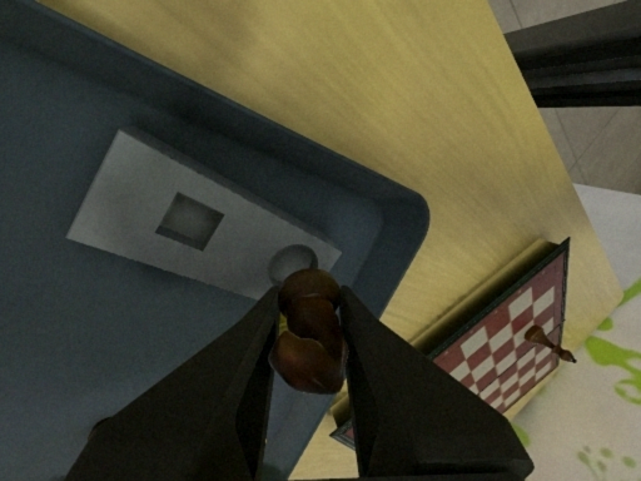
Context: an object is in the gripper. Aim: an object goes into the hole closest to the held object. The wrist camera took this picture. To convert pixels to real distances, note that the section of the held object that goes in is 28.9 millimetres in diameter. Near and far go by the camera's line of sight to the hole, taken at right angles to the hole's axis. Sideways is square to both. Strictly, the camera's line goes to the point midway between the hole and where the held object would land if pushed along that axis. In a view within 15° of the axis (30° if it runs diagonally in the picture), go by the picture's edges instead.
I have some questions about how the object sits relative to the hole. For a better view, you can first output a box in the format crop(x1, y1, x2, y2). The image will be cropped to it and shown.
crop(200, 160, 440, 400)
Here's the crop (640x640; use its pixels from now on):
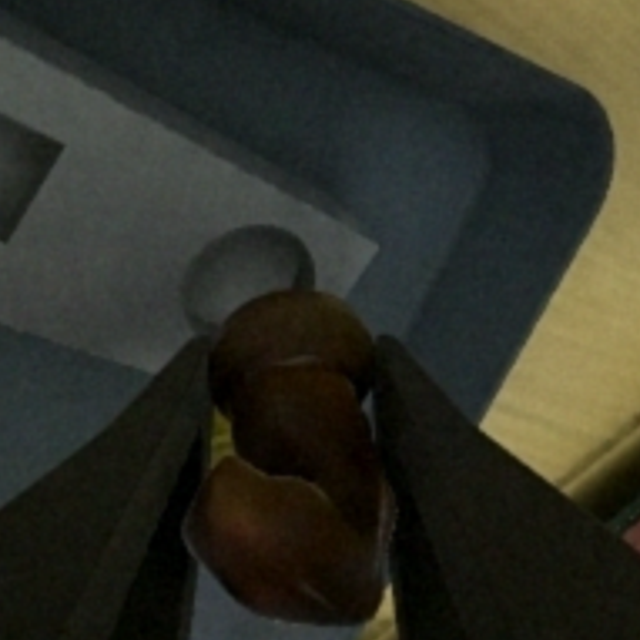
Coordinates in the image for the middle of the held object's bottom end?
[289, 351]
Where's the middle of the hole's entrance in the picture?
[250, 288]
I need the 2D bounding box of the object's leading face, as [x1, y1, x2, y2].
[208, 285, 368, 410]
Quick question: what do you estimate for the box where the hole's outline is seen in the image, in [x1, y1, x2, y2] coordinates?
[179, 225, 315, 347]
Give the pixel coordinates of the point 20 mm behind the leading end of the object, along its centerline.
[305, 440]
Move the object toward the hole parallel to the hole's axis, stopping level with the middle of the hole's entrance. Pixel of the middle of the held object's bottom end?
[237, 260]
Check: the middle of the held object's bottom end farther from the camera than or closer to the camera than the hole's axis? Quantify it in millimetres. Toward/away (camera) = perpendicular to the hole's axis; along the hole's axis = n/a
8.1 mm closer
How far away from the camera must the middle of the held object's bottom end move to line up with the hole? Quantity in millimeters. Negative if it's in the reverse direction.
8.1
